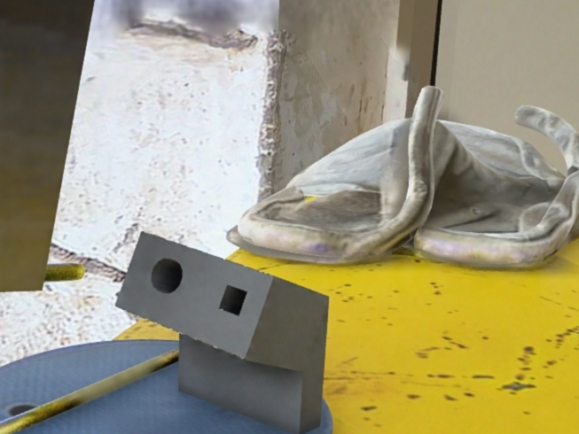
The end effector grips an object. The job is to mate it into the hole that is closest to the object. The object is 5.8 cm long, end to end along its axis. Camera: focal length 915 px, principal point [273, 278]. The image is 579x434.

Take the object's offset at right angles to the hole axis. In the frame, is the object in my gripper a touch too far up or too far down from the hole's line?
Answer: down
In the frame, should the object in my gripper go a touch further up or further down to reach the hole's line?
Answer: up
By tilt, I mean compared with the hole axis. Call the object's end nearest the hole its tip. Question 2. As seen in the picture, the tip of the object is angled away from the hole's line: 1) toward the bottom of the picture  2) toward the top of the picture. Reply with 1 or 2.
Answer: 2
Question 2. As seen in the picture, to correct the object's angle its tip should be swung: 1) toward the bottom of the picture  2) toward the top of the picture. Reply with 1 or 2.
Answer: 1
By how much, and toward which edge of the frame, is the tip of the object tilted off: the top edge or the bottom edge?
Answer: 12° toward the top edge
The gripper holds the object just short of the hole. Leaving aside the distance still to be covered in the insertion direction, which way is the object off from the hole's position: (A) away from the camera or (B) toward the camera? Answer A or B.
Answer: A
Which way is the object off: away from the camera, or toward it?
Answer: away
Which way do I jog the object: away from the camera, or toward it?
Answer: toward
